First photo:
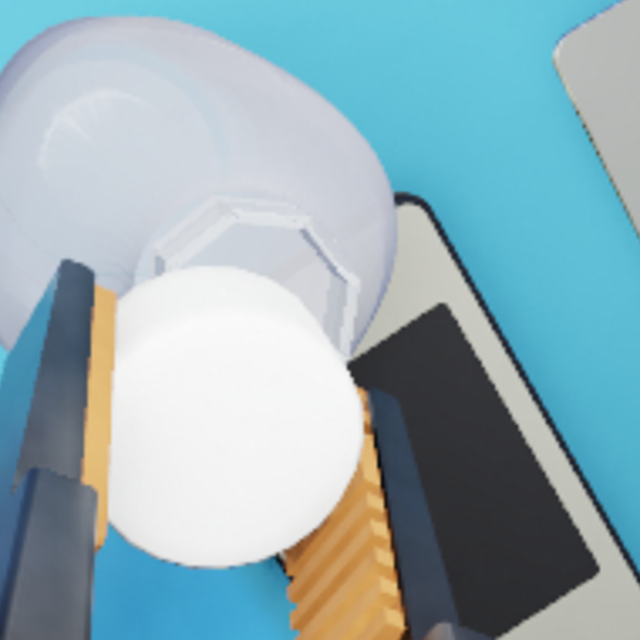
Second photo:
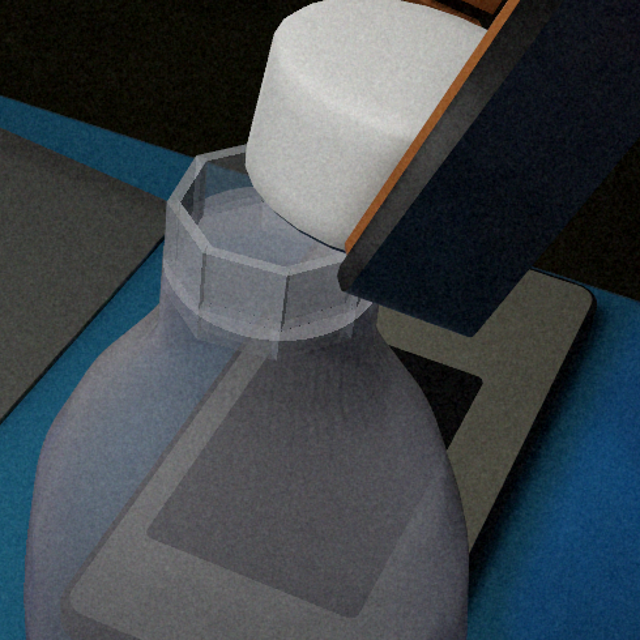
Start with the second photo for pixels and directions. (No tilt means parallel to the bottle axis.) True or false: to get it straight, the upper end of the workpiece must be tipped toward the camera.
True
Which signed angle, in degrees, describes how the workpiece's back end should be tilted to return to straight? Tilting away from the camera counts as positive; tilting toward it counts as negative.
-5°
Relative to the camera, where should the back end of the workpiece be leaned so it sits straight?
Toward the camera
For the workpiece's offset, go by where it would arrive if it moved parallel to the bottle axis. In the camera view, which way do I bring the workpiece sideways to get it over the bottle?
To the left
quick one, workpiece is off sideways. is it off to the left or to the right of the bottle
to the right
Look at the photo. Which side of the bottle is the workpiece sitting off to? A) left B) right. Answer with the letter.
B
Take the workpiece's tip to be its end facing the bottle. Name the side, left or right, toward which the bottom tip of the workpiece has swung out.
left
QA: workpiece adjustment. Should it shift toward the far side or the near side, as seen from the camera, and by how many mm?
Far side, 0.9 mm
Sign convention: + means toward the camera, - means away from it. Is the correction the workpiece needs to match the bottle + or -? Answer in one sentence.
The correction is -.
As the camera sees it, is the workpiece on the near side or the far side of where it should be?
the near side
